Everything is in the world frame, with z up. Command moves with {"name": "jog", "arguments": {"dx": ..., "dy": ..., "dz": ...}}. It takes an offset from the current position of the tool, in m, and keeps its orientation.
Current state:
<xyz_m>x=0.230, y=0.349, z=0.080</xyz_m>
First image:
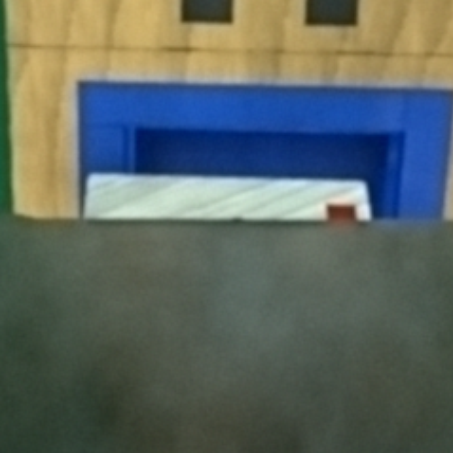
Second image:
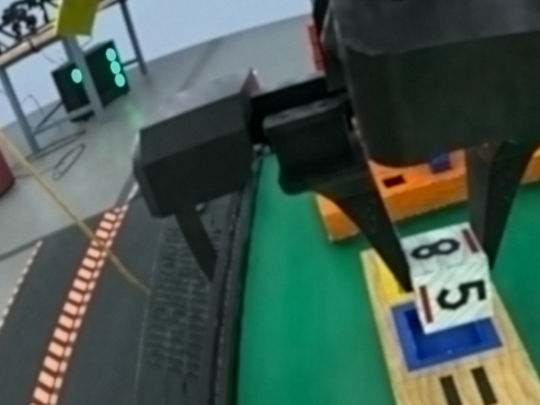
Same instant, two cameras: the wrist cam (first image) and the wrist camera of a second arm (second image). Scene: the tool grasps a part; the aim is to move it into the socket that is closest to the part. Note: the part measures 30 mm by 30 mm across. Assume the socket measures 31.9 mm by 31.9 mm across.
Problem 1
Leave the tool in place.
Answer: {"name": "jog", "arguments": {"dx": 0.000, "dy": 0.000, "dz": 0.000}}
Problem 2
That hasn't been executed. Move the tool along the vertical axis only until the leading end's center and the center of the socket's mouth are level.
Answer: {"name": "jog", "arguments": {"dx": 0.000, "dy": 0.000, "dz": -0.015}}
